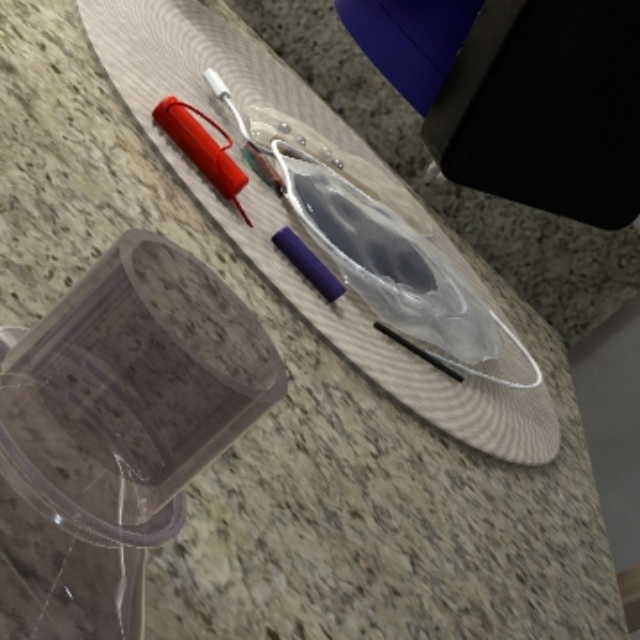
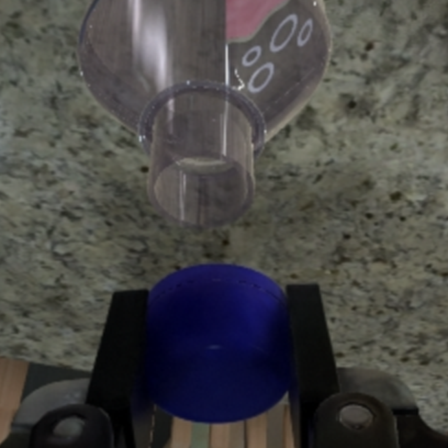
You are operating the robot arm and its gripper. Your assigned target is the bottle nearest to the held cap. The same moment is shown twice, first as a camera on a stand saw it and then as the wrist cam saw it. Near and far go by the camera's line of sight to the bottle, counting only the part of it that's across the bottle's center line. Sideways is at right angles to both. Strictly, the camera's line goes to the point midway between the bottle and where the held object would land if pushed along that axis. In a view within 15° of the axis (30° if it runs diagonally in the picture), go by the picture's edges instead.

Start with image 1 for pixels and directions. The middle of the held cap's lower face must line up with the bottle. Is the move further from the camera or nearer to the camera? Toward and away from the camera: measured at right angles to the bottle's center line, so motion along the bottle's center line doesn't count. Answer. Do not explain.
Nearer

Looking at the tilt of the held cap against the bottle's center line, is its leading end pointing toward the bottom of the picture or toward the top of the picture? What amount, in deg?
Down, 1°

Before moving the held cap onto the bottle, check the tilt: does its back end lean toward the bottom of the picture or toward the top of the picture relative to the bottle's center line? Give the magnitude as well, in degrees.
Up, 1°
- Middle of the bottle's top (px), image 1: (205, 313)
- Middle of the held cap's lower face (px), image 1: (436, 99)
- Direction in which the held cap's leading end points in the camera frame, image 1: [-0.64, 0.64, 0.43]
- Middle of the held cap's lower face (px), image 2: (216, 310)
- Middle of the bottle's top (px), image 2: (201, 192)
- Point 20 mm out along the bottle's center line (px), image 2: (199, 256)
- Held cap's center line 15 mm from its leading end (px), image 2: (216, 371)
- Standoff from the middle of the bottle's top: 32.6 mm
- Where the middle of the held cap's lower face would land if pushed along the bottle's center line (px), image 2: (217, 200)
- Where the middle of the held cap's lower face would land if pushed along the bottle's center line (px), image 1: (220, 309)
